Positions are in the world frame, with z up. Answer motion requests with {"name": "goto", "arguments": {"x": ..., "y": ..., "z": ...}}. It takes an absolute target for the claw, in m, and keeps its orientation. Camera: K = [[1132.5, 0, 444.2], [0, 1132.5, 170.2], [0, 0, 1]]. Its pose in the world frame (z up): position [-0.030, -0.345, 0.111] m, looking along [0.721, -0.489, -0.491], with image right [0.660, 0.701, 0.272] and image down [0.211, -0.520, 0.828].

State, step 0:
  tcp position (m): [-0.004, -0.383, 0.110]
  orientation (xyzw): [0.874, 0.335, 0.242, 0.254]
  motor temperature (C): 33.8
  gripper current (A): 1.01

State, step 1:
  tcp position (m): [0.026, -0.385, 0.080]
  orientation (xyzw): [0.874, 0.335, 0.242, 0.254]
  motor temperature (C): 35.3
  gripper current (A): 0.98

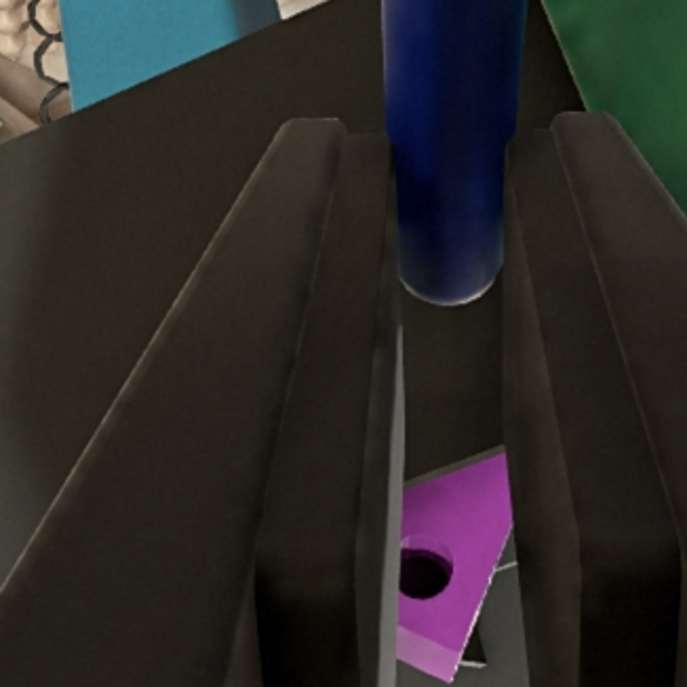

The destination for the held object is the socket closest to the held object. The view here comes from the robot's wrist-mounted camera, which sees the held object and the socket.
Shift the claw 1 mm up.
{"name": "goto", "arguments": {"x": 0.026, "y": -0.385, "z": 0.081}}

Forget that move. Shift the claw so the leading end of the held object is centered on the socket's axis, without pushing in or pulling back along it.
{"name": "goto", "arguments": {"x": 0.027, "y": -0.384, "z": 0.076}}

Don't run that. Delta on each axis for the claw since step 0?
[0.030, -0.002, -0.030]
